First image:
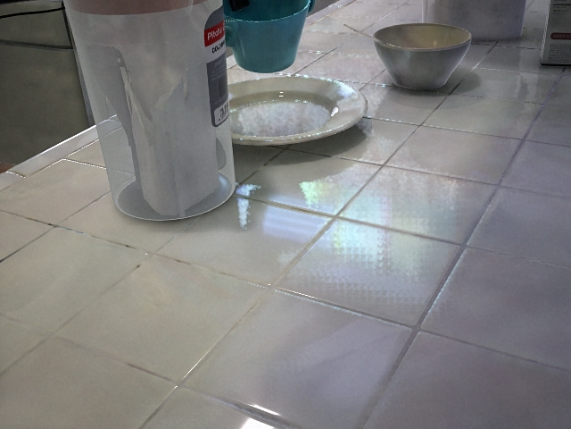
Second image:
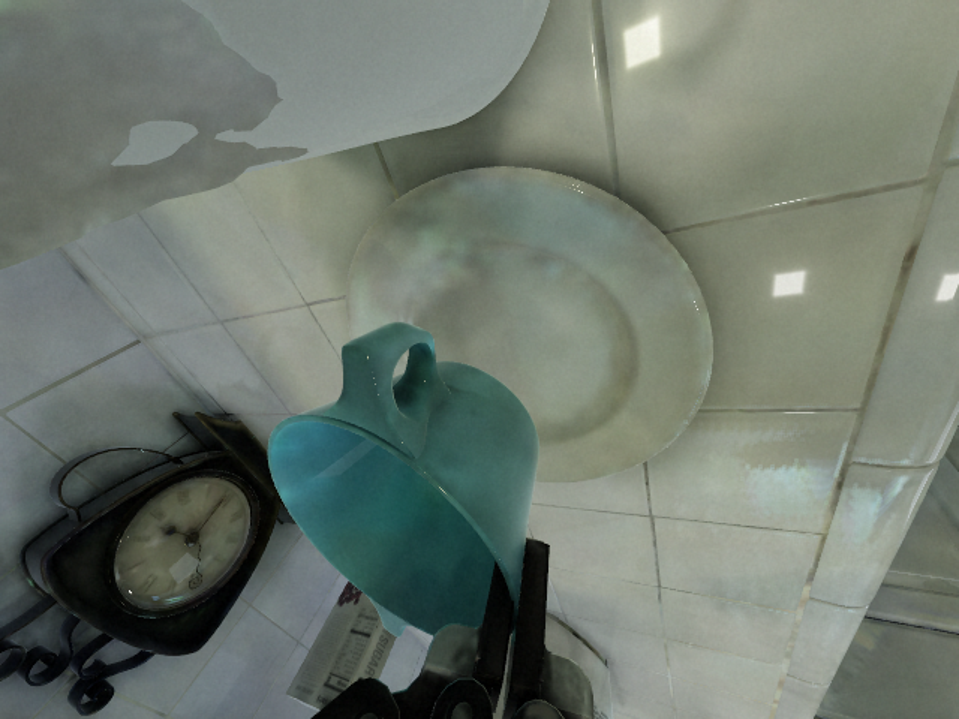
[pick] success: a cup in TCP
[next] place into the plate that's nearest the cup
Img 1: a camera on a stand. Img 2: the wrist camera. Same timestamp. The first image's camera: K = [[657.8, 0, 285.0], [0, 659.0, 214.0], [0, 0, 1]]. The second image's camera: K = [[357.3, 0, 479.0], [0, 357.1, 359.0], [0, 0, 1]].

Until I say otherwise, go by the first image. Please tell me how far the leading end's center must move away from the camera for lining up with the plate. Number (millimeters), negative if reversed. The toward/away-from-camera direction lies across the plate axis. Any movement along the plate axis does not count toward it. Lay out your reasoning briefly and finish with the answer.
The first image: leading end at [266, 59], plate at [275, 104]
The second image: leading end at [470, 423], plate at [504, 370]
Let g be the gap along the axis, d the offset away from the first image's camera, and s the offset to the right in the first image
s ≈ -6.6 mm
In the first image it looks 49.1 mm out along the axis: 0.94 g + 0.34 d = 49.1
In the second image it looks -4.4 mm across the axis (right is positive): 0.91 d - 0.41 s = -4.4
Solving: g = 55.1 mm, d = -7.8 mm
=> 7.8

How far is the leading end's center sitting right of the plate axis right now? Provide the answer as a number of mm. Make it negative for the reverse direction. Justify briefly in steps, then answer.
Leading end at [266, 59], plate at [275, 104]
Gap along the axis ≈ 55.1 mm
Pushed straight in, it lands at [269, 107]
Its miss has a component of 5.8 px left
Scale that way ≈ 0.88 px/mm
Offset = 5.8 / 0.88 = 6.6 mm
=> -6.6

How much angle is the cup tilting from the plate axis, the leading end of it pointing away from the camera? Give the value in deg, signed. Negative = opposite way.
10
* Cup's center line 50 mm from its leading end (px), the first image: [264, 15]
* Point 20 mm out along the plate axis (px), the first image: [274, 88]
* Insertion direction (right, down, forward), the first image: [0.06, 0.87, 0.49]
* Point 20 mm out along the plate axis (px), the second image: [494, 391]
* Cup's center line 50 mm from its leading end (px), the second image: [404, 508]
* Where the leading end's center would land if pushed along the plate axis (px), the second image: [502, 356]

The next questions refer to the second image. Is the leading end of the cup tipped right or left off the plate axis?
Right

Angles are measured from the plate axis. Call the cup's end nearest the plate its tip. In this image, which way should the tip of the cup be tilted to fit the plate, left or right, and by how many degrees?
Left, 9 degrees
